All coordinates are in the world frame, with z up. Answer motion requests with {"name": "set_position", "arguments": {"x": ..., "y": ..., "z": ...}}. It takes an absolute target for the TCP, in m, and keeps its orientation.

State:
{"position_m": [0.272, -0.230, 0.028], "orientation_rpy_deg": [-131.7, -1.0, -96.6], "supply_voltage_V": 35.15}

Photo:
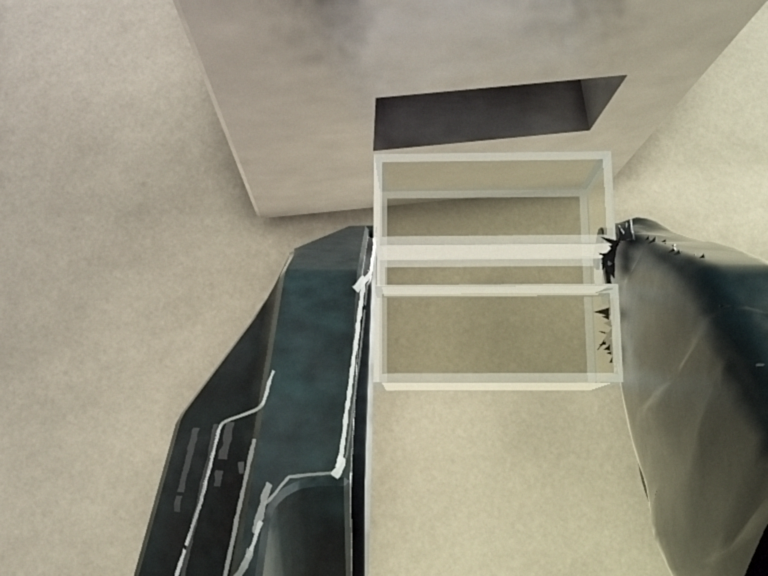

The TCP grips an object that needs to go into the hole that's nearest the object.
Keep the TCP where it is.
{"name": "set_position", "arguments": {"x": 0.272, "y": -0.230, "z": 0.028}}
